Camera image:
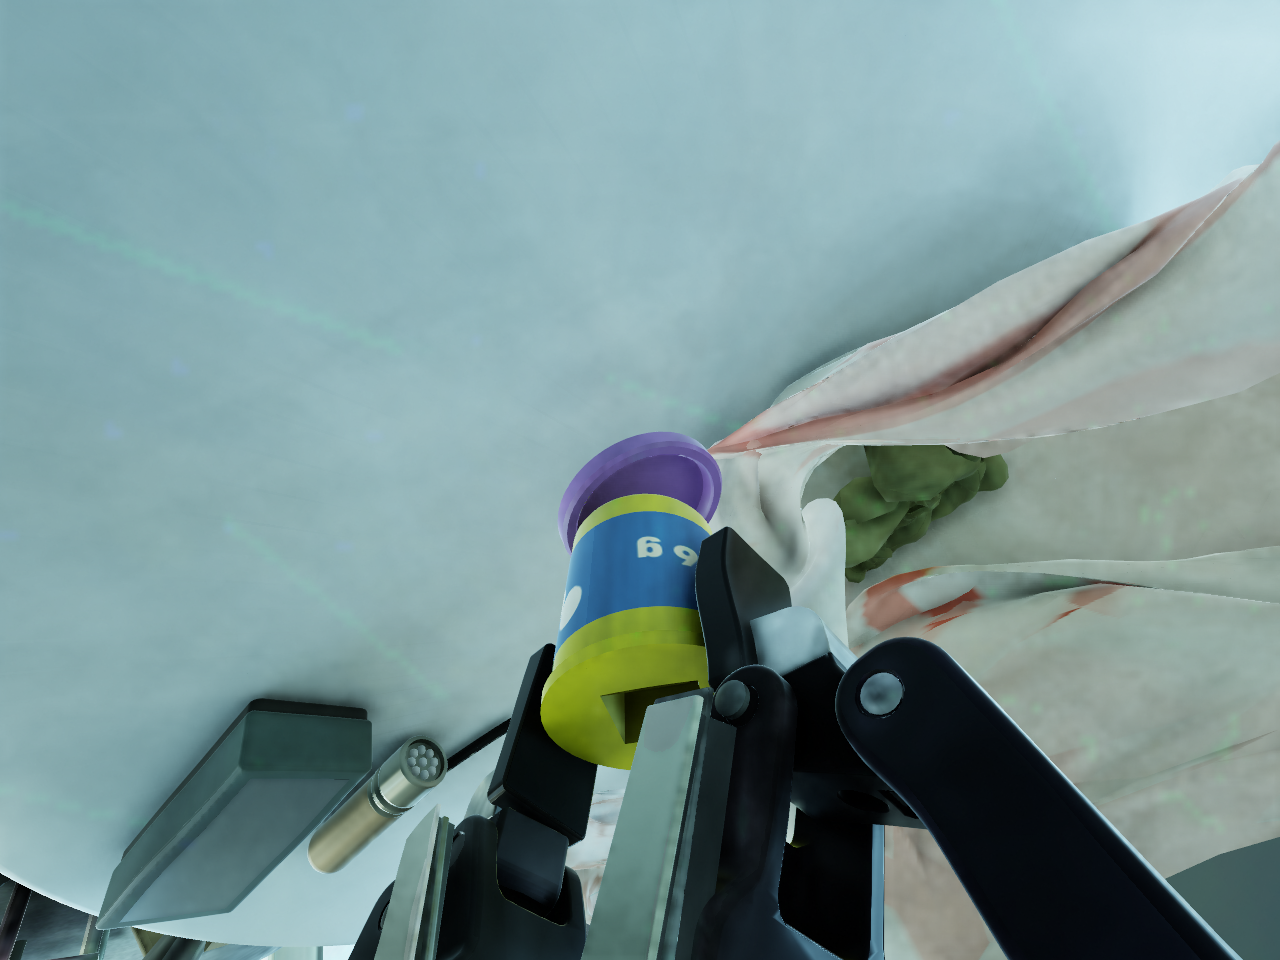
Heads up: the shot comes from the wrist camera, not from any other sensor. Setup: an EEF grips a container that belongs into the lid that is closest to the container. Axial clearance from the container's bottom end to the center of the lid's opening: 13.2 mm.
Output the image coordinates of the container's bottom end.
(643, 546)
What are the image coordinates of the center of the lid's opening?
(647, 515)
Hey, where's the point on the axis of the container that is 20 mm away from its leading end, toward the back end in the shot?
(646, 606)
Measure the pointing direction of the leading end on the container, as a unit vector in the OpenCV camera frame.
[-0.03, -0.61, 0.79]
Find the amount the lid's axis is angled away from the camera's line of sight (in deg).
50
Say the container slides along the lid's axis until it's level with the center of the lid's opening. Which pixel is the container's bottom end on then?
(625, 514)
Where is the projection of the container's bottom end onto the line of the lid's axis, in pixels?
(665, 547)
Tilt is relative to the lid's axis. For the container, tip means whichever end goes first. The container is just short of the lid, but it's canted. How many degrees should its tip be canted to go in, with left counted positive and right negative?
+18°
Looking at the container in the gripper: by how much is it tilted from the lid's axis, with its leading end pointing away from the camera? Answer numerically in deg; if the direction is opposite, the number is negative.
11
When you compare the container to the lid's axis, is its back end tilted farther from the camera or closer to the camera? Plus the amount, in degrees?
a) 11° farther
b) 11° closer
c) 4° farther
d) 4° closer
b
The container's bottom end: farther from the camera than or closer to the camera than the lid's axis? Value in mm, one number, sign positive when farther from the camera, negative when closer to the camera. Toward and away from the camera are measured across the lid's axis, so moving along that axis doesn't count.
-5.4
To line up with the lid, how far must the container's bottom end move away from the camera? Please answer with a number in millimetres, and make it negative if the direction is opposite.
5.4
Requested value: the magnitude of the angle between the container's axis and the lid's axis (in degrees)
21
